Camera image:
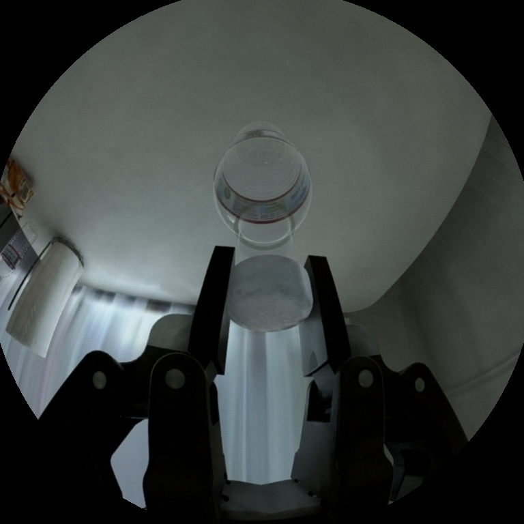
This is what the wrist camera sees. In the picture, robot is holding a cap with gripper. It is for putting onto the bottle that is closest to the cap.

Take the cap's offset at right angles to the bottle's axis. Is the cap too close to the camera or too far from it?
Too far
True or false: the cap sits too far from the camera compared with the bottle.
True
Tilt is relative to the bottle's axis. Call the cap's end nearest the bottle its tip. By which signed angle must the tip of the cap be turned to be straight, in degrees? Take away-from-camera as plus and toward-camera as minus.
-5°
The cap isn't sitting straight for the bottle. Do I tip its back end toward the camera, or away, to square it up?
Away
